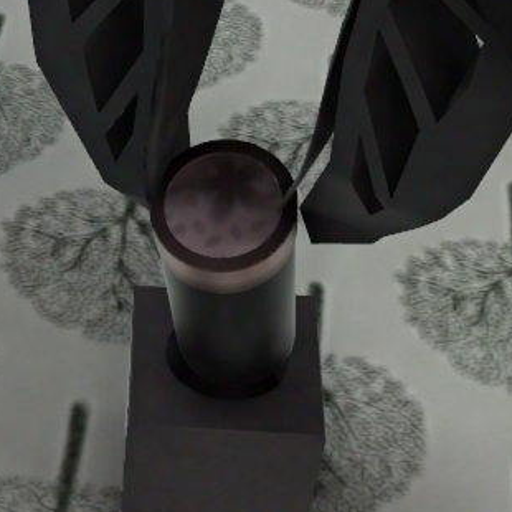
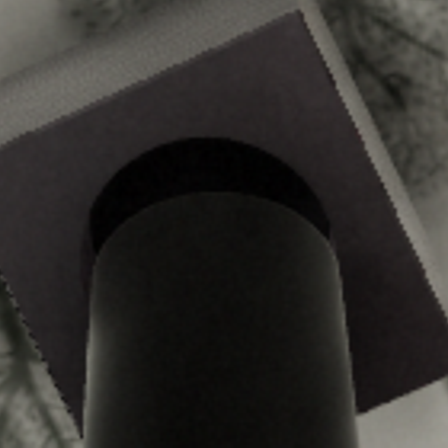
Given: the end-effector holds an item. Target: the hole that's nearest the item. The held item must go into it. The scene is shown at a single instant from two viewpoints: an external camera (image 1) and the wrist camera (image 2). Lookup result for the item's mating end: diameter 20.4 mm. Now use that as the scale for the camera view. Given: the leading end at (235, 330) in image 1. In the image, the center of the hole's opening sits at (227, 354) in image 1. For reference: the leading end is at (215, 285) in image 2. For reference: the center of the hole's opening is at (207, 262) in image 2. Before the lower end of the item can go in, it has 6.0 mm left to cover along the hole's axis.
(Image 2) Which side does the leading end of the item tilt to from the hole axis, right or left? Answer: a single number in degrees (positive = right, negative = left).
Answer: -3.4
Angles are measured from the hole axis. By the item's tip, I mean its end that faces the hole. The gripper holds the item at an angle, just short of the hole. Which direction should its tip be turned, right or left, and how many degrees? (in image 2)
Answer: Right, 3.4 degrees
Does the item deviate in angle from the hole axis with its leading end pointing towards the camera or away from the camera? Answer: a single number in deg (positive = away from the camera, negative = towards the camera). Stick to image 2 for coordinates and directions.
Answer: -23.7
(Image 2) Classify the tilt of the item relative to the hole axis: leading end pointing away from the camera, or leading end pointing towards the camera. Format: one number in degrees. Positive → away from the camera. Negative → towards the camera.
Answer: -23.7
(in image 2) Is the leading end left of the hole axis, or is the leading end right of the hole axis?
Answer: Right
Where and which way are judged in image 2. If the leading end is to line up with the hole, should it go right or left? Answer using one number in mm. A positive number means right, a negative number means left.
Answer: -0.8
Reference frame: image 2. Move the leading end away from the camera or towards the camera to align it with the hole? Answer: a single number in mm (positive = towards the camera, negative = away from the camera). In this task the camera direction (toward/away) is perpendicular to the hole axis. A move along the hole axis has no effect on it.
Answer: -0.2
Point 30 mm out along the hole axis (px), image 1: (246, 222)
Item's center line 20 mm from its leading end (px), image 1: (230, 281)
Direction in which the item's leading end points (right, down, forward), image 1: [0.11, 0.32, 0.94]
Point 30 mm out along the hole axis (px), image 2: (197, 415)
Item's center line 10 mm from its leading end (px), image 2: (218, 378)
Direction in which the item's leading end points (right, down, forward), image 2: [0.01, -0.51, 0.86]
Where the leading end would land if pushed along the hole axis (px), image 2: (217, 260)
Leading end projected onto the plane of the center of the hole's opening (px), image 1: (232, 355)
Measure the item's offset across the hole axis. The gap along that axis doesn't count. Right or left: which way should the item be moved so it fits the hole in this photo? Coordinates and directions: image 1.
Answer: left
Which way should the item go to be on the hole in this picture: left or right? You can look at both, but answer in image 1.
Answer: left
